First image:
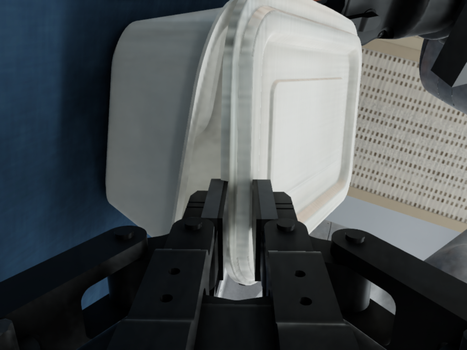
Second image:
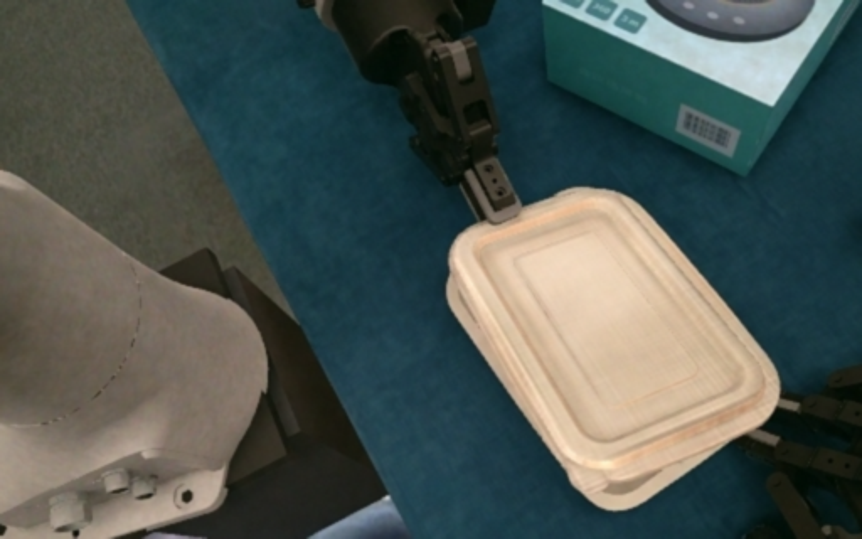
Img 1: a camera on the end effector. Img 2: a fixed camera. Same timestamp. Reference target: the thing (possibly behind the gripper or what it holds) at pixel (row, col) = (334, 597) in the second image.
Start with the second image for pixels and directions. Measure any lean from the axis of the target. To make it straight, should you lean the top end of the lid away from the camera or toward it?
toward

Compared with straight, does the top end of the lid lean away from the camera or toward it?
away

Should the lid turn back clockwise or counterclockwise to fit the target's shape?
counterclockwise

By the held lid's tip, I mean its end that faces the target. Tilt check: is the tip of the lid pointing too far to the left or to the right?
left
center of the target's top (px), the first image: x=245, y=112
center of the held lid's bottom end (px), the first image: x=306, y=128
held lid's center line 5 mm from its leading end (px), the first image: x=315, y=129
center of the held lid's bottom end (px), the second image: x=600, y=315
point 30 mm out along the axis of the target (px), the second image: x=598, y=318
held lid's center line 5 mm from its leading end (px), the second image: x=601, y=310
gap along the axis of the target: 36.0 mm
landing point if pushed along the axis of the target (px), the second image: x=599, y=334
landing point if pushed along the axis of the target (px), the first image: x=246, y=110
